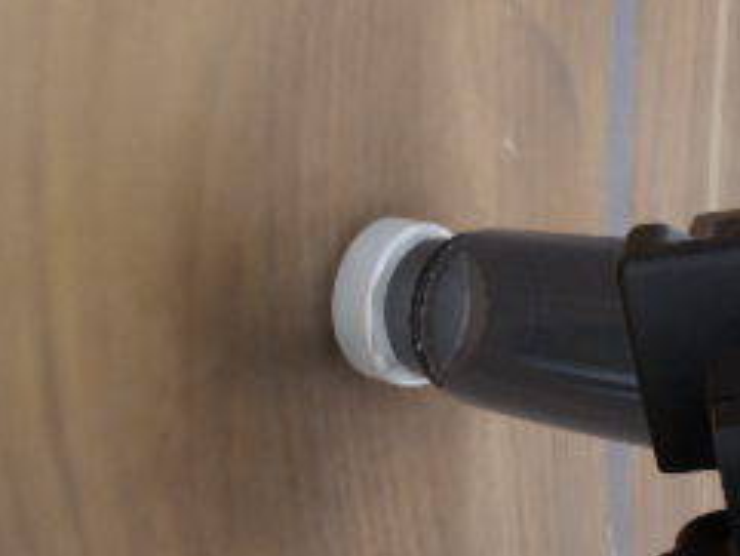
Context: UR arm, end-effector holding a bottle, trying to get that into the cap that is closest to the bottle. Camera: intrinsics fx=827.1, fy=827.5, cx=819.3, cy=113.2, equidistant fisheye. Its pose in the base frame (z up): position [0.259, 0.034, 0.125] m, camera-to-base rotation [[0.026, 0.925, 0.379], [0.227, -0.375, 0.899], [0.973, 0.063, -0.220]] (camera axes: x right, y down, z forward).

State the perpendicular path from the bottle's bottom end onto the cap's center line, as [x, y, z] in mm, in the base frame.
[0.1, -0.2, 0.0]
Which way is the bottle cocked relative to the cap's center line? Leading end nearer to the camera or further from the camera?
Further
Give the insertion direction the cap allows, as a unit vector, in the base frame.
[0.00, 0.00, -1.00]
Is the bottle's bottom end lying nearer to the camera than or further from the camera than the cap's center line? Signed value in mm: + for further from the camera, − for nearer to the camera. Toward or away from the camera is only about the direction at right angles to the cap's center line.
0.1
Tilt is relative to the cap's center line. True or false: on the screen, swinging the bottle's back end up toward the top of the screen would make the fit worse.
True
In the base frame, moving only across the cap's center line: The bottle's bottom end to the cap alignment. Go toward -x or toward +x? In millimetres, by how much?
0.1 mm +x
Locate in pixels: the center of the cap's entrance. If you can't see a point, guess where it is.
[423, 306]
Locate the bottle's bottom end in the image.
[438, 308]
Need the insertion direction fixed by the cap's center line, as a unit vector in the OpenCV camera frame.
[-0.97, -0.06, 0.22]
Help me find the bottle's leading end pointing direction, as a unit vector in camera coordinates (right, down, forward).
[-0.93, 0.02, 0.36]
